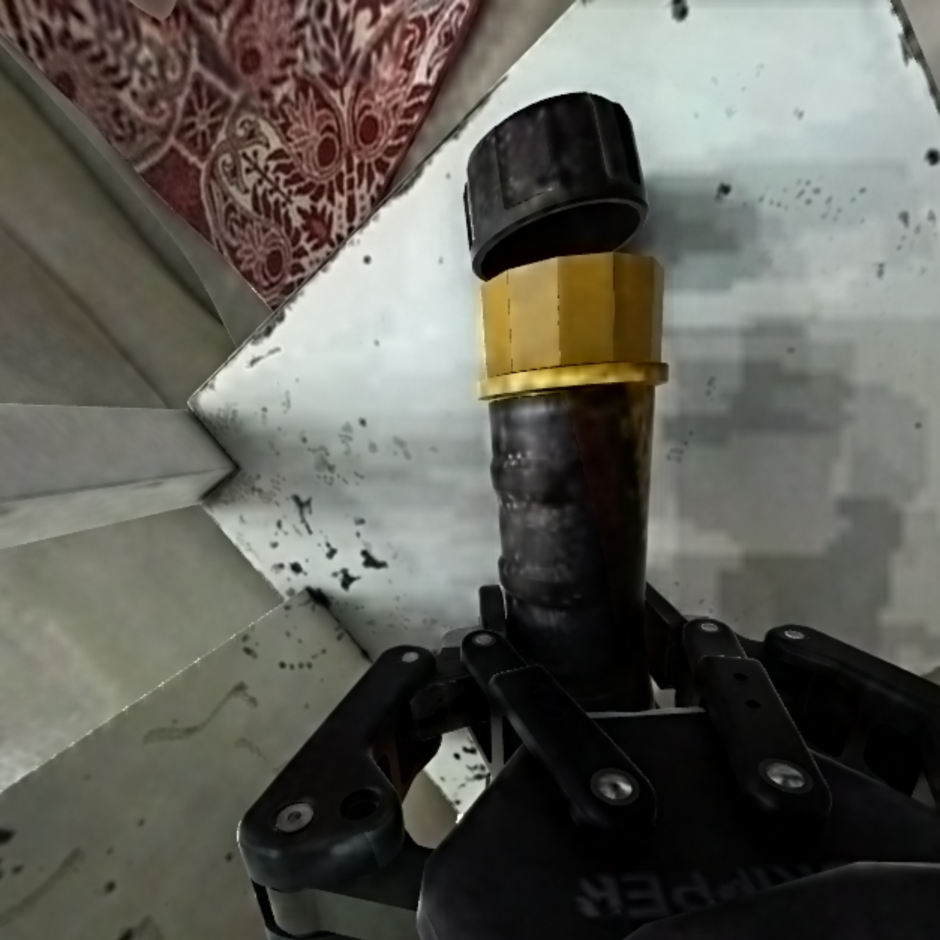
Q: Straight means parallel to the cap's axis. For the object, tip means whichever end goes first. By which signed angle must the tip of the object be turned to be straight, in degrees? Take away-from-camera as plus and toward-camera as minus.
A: +2°

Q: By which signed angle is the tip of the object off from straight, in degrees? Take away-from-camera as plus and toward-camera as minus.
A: -2°

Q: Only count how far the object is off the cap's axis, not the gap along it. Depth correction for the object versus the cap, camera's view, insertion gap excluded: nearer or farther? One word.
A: farther

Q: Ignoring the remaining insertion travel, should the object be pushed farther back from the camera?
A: Yes.

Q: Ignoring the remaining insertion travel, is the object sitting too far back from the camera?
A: No.

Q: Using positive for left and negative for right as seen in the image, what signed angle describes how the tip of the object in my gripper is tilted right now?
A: -9°

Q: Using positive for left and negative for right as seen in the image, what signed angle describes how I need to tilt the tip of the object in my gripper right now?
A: 9°

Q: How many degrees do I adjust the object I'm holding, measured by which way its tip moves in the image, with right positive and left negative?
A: -9°
